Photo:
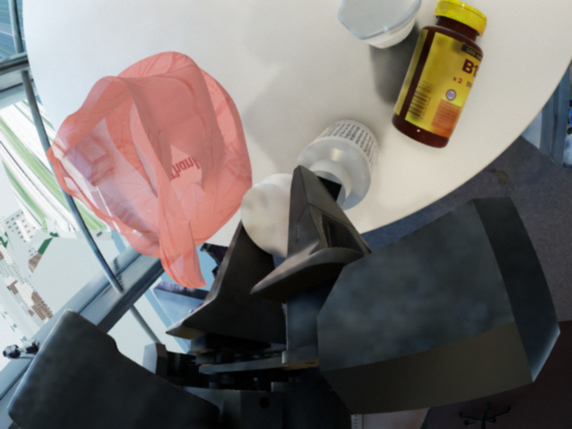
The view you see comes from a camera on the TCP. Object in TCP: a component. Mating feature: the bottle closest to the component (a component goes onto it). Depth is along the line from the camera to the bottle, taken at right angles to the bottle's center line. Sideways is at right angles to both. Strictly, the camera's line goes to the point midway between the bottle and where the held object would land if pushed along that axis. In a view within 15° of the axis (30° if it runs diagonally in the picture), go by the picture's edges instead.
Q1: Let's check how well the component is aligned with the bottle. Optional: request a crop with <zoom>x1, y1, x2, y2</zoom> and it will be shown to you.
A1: <zoom>220, 120, 400, 300</zoom>
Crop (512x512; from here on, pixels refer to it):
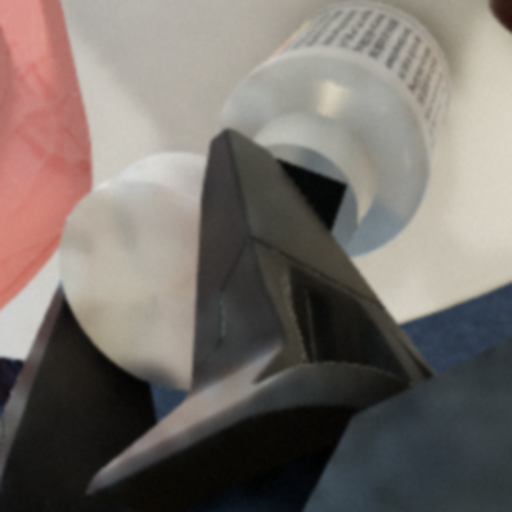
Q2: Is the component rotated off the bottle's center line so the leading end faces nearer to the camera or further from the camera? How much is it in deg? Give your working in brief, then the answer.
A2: Leading end at [193, 256]
10 mm back along its center line: [166, 280]
If it were straight, that would be at [171, 285]
The difference has a component of 0.7 px nearer to the camera
At about 4.47 px/mm, that's 0.7 / 4.47 = 0.2 mm
Its tail end leans asin(0.2 / 10) = 1° that way, so its leading end points further from the camera
So: further, 1°
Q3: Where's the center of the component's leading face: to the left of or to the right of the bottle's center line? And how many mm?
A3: left, 10.8 mm
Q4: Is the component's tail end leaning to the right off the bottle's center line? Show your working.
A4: Leading end at [193, 256]
10 mm back along its center line: [166, 280]
If it were straight, that would be at [171, 285]
The difference has a component of 6.6 px to the left
At about 5.84 px/mm, that's 6.6 / 5.84 = 1.1 mm
Its tail end leans asin(1.1 / 10) = 6° that way, so its leading end points to the right
So: no
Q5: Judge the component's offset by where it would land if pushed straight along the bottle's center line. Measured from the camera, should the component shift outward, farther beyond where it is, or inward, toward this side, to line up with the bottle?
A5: Outward
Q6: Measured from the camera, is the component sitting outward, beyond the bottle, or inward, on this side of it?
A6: Inward
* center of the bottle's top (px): [291, 207]
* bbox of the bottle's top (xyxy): [227, 143, 357, 266]
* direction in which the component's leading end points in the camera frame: [0.45, -0.42, 0.78]
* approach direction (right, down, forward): [0.37, -0.50, 0.78]
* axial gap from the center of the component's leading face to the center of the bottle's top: 42.5 mm
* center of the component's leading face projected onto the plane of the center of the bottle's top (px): [262, 163]
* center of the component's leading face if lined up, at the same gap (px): [229, 308]
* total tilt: 7°
